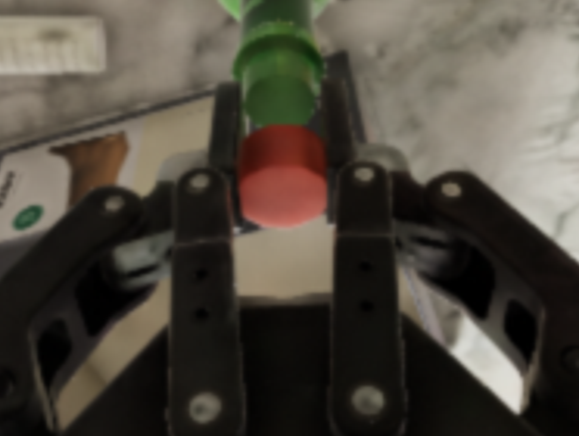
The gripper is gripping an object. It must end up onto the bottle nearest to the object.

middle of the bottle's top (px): [279, 104]
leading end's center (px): [282, 156]
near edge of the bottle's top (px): [278, 74]
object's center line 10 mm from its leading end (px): [283, 185]
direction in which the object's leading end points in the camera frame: [-0.04, -0.64, 0.77]
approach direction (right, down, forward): [-0.03, -0.60, 0.80]
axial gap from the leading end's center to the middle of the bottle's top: 22 mm
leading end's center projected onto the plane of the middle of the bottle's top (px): [280, 106]
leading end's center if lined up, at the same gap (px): [281, 155]
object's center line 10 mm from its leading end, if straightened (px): [283, 183]

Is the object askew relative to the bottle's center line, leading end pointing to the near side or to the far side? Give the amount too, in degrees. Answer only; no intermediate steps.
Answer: near side, 3°
